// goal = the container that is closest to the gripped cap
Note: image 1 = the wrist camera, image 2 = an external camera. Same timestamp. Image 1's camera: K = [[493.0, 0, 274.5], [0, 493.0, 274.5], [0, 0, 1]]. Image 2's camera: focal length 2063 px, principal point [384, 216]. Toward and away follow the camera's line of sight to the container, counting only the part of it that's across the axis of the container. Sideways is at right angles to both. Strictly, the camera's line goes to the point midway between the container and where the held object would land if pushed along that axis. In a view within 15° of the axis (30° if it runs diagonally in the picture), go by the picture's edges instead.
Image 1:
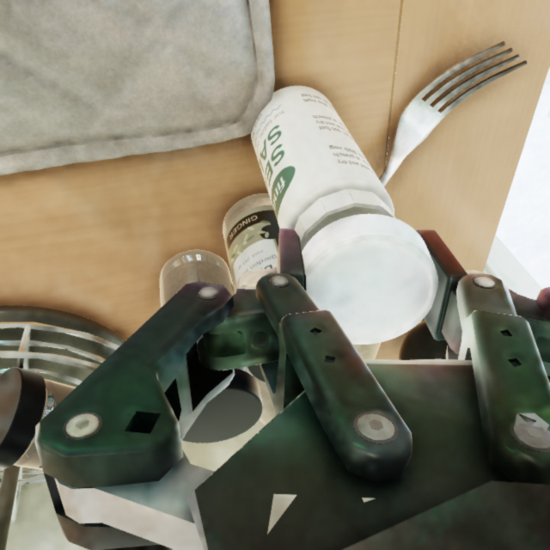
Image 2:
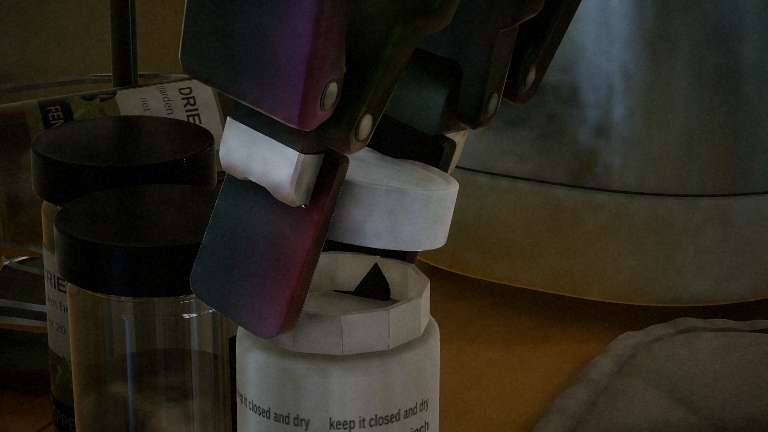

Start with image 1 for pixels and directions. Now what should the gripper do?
Swing the gripped cap's rear end 7.3° right and 12.0° farther from the camera, pivoting on its leading end. Then guide it straight on.
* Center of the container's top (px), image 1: [348, 247]
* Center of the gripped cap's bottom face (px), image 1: [362, 271]
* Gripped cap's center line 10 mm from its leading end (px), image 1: [367, 290]
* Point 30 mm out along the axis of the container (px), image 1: [380, 311]
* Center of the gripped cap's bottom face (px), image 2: [341, 219]
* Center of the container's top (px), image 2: [338, 282]
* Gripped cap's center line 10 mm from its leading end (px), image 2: [351, 170]
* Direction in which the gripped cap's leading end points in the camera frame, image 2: [-0.21, 0.96, 0.19]
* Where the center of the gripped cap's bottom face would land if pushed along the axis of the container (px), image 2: [341, 283]
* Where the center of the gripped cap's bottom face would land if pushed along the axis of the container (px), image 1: [349, 245]
